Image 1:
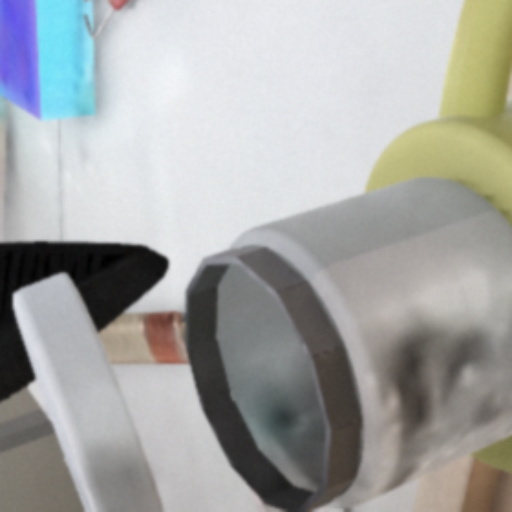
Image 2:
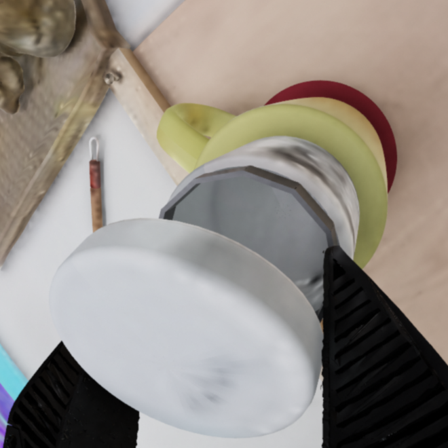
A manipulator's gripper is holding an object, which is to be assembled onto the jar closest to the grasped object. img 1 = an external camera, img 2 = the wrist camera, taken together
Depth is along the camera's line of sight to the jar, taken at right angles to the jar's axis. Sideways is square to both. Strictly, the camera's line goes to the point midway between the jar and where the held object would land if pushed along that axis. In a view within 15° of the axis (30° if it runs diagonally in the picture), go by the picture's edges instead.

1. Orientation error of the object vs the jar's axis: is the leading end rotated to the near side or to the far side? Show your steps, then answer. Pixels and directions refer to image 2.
Leading end at (187,330)
10 mm back along its center line: (168,363)
If it were straight, that would be at (166,353)
The difference has a component of 7.6 px to the far side
At about 3.4 px/mm, that's 7.6 / 3.4 = 2.2 mm
Its rear end leans asin(2.2 / 10) = 13° that way, so its leading end points to the near side
Answer: Near side
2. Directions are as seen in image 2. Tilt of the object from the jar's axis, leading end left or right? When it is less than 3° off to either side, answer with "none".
Left
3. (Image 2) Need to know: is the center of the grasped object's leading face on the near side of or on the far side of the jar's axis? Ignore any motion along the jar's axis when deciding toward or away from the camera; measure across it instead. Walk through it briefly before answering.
Image 2: leading end at (187,330), jar at (239,267)
Image 1: leading end at (118,419), jar at (251,384)
Let g be the gap along the axis, d the offset away from image 2's camera, and s the offset to the right in image 2
s ≈ 0.0 mm
In image 2 it looks 17.9 mm out along the axis: 0.5 g + 0.87 d = 17.9
In image 1 it looks 25.9 mm out along the axis: 0.9 g + 0.38 d + 0.22 s = 25.9
Solving: g = 26.5 mm, d = 5.3 mm
Answer: Far side
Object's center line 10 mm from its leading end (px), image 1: (68,440)
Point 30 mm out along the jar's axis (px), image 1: (114,436)
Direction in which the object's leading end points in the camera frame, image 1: [0.91, -0.33, 0.25]
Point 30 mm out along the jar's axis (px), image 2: (193,323)
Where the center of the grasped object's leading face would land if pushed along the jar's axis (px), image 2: (228,281)
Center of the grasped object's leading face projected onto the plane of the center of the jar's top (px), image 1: (237,374)
